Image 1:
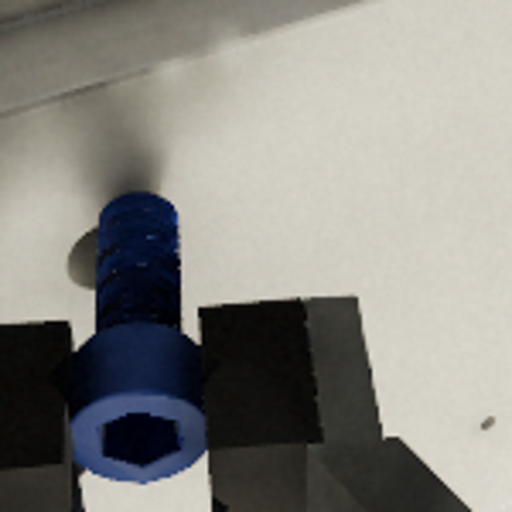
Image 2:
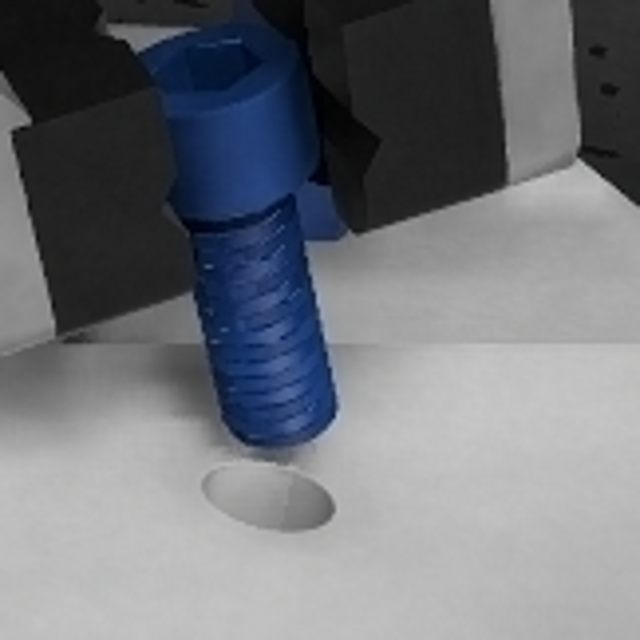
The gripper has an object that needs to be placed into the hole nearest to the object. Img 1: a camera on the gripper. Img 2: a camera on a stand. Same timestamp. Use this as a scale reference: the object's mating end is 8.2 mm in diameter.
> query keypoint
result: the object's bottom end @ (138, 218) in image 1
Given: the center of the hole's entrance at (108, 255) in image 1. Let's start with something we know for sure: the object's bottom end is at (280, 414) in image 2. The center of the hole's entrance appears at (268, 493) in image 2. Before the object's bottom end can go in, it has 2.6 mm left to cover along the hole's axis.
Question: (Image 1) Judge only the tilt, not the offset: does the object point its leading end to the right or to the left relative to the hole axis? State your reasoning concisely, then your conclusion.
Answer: Leading end at (138, 218)
20 mm back along its center line: (138, 366)
If it were straight, that would be at (220, 348)
The difference has a component of 78.6 px to the left
At about 11.02 px/mm, that's 78.6 / 11.02 = 7.1 mm
Its rear end leans asin(7.1 / 20) = 21° that way, so its leading end points to the right
Answer: Right

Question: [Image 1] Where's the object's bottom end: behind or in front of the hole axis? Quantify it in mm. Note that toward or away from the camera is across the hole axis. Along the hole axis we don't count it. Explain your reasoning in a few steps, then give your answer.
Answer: Image 1: leading end at (138, 218), hole at (108, 255)
Image 2: leading end at (280, 414), hole at (268, 493)
Let g be the gap along the axis, d the offset away from image 1's camera, and s the offset to the right in image 1
s ≈ 4.6 mm
In image 1 it looks -1.8 mm out along the axis: 0.72 g + 0.69 d - 0.01 s = -1.8
In image 2 it looks 5.7 mm out along the axis: 0.87 g - 0.35 d + 0.34 s = 5.7
Solving: g = 2.6 mm, d = -5.3 mm
Answer: In front, 5.3 mm

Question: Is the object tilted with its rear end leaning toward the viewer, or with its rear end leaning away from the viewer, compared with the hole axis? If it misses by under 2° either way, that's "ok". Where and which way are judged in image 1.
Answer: Toward
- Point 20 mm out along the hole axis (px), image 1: (184, 385)
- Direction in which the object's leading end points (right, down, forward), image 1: [-0.10, -0.63, 0.77]
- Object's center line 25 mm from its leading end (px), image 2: (213, 111)
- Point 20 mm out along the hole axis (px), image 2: (324, 233)
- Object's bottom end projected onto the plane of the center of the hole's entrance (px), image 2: (274, 446)
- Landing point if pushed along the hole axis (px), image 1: (128, 202)
